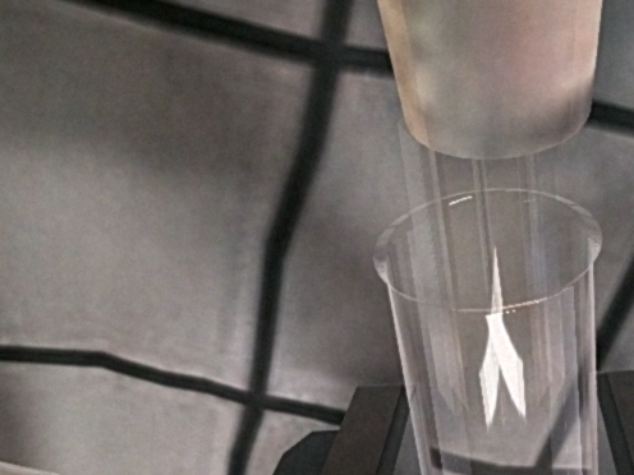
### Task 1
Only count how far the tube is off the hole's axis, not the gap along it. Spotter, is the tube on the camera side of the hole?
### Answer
No

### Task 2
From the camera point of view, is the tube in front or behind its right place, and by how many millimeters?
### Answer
Behind, 3.0 mm

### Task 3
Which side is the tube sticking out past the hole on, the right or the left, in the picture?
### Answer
left

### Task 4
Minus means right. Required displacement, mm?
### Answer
-1.9 mm

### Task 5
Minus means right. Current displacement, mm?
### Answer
1.9 mm

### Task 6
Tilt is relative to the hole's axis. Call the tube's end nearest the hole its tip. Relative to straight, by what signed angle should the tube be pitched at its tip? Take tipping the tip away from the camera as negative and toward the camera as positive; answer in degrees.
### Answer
+4.9°

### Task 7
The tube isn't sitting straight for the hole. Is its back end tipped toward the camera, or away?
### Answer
Toward

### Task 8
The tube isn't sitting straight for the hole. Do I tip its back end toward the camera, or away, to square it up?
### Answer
Away
